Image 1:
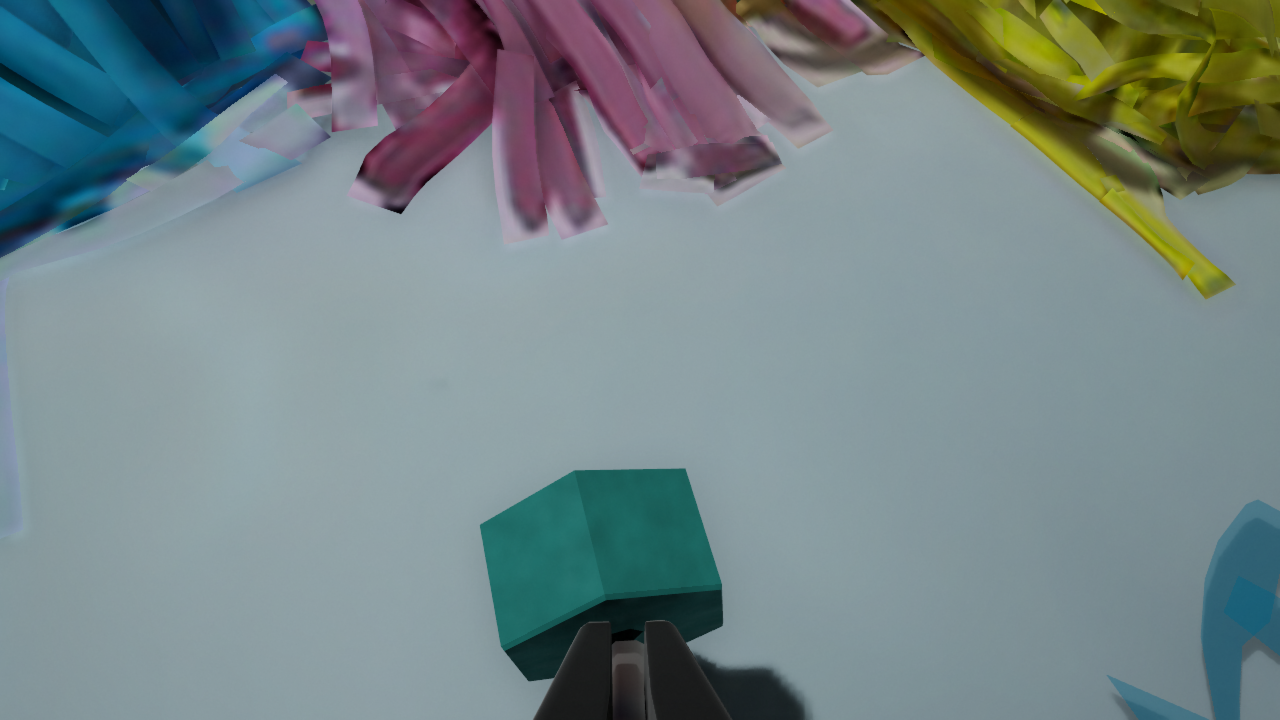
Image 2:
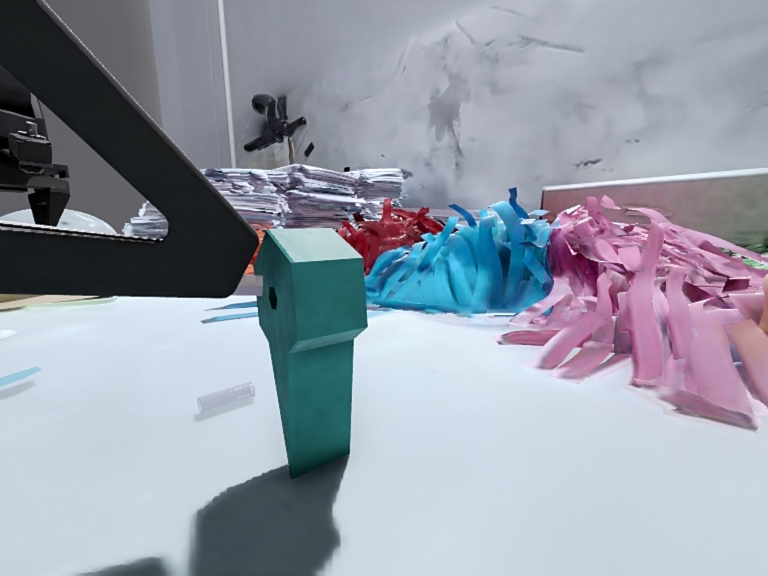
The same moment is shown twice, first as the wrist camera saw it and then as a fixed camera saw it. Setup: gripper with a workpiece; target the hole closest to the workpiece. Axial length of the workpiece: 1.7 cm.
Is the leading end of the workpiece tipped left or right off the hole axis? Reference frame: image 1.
right
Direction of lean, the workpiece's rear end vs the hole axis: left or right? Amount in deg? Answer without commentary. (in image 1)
13° left
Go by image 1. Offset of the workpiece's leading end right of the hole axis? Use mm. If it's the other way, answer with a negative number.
1
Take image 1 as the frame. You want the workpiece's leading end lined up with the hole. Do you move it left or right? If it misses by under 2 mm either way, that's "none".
none
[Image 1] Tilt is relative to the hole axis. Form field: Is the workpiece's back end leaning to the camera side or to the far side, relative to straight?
The back end leans 6° to the camera side.
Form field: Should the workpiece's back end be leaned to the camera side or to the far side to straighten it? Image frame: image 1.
The back end should be leaned 6° to the far side.
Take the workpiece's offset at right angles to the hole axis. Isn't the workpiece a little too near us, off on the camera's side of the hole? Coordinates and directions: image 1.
Yes
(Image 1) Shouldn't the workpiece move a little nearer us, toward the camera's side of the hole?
No
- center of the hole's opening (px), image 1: [620, 637]
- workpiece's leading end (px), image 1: [627, 647]
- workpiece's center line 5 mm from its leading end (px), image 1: [628, 689]
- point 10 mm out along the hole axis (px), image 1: [640, 719]
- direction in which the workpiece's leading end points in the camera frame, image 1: [-0.02, -0.78, 0.62]
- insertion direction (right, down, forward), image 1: [-0.25, -0.81, 0.53]
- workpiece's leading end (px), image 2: [262, 285]
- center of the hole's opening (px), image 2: [272, 298]
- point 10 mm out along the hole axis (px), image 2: [225, 304]
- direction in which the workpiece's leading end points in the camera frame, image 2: [0.92, 0.02, 0.39]
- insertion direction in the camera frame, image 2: [0.81, -0.11, 0.58]
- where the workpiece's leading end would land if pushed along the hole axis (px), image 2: [272, 284]
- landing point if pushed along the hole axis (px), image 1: [623, 629]
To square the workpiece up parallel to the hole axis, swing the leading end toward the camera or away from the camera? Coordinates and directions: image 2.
away
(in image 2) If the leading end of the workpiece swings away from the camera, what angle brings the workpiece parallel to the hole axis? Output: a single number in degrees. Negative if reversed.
12
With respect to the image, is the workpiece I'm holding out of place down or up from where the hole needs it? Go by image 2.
up
